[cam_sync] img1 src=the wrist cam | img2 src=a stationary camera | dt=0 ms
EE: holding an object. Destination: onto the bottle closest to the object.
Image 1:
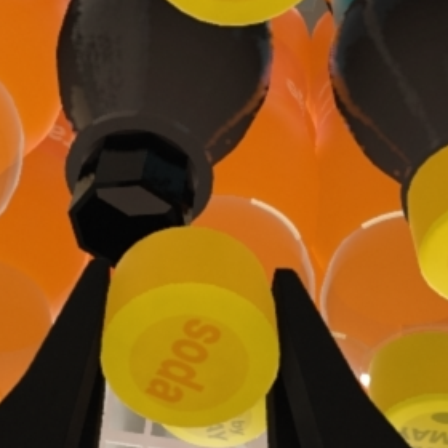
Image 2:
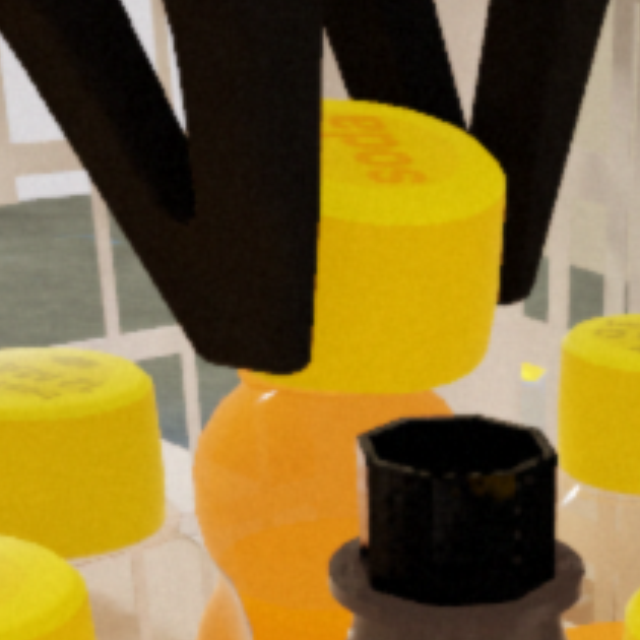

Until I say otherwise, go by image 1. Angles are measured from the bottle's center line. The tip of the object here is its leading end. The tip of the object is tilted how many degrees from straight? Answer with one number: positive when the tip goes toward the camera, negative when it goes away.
-13°
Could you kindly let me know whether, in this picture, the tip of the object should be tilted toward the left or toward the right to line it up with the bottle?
The tip should be tilted toward the right.
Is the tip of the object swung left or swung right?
It's swung left.
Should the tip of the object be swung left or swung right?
It should be swung right.
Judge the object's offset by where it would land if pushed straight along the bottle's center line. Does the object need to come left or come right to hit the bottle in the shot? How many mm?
Left, 12.9 mm
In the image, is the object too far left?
No
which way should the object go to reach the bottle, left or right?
left
